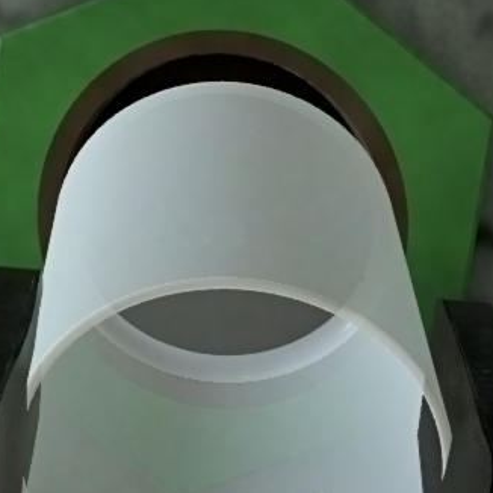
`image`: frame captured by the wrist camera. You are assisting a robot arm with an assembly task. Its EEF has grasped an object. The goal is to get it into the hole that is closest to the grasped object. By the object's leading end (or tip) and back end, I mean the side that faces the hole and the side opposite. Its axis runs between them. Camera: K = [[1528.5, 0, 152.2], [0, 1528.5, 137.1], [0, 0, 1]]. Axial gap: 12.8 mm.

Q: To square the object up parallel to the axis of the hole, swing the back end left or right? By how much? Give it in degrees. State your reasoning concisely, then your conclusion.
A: Leading end at x=224, y=230
30 mm back along its center line: x=224, y=365
If it were straight, that would be at x=223, y=258
The difference has a component of 1.1 px right
At about 8.84 px/mm, that's 1.1 / 8.84 = 0.1 mm
Its back end leans asin(0.1 / 30) = 0° that way
Answer: 0°
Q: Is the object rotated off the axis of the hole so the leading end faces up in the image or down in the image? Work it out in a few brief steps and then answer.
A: Leading end at x=224, y=230
30 mm back along its center line: x=224, y=365
If it were straight, that would be at x=223, y=258
The difference has a component of 110.7 px down in the image
At about 8.77 px/mm, that's 110.7 / 8.77 = 12.6 mm
Its back end leans asin(12.6 / 30) = 25° that way, so its leading end points up in the image
Answer: up
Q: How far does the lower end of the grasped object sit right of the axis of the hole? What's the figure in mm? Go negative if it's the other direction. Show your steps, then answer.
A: Leading end at x=224, y=230, hole at x=221, y=220
Gap along the axis ≈ 12.8 mm
Pushed straight in, it lands at x=224, y=220
Its miss has a component of 2.7 px right
Scale that way ≈ 7.14 px/mm
Offset = 2.7 / 7.14 = 0.4 mm
Answer: 0.4
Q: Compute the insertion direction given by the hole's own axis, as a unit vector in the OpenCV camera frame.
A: [0.05, -0.04, 1.00]
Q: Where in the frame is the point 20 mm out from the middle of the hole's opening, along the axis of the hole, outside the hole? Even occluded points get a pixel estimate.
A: x=221, y=236
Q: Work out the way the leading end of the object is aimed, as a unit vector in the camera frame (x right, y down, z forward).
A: [0.04, -0.46, 0.89]
